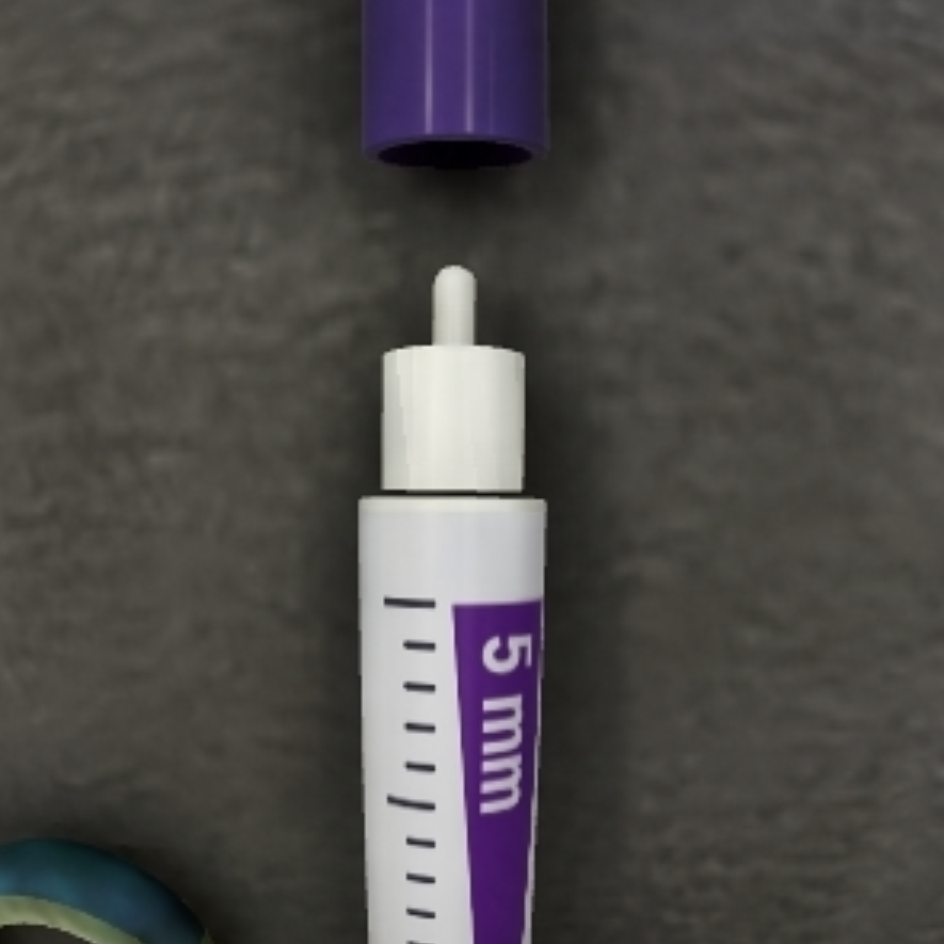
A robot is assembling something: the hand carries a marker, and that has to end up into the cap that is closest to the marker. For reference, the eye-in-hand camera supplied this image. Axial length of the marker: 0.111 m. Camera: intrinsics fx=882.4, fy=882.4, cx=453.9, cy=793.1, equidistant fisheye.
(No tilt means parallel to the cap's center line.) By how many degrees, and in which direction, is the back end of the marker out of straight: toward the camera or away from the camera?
11°, toward the camera
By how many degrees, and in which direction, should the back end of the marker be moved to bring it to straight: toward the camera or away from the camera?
11°, away from the camera
